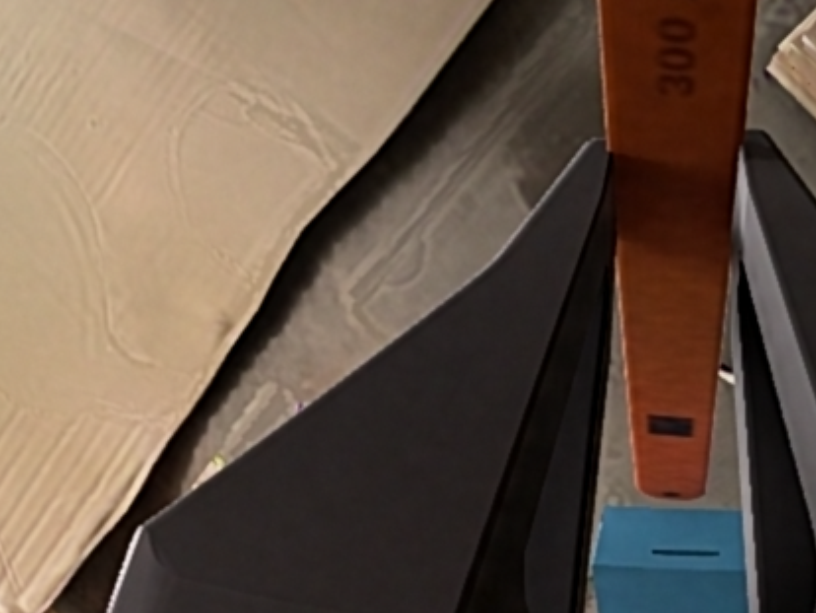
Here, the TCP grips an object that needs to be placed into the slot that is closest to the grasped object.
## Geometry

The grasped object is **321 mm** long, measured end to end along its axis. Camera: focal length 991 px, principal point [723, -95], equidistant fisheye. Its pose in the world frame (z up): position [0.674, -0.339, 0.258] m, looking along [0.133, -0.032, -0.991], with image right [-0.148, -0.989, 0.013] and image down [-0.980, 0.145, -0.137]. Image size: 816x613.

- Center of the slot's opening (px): [686, 553]
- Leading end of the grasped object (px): [671, 499]
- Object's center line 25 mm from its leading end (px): [671, 465]
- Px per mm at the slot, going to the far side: 3.0
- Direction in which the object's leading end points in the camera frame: [-0.05, 0.77, 0.64]
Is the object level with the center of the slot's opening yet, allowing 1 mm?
No
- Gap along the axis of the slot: 18.3 mm
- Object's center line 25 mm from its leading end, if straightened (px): [665, 412]
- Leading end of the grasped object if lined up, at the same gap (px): [682, 497]
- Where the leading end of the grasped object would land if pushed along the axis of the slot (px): [675, 554]
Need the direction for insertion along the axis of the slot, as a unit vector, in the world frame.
[-0.95, 0.12, -0.28]
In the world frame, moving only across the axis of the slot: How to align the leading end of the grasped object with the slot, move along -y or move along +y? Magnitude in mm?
2.5 mm -y
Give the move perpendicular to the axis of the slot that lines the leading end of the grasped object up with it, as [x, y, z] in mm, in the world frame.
[-0.2, -2.5, -0.4]
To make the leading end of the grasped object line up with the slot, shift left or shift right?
Right
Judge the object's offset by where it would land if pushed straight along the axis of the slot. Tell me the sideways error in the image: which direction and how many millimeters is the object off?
Left, 2.5 mm
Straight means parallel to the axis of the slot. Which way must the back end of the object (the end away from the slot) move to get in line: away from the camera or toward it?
Away from the camera
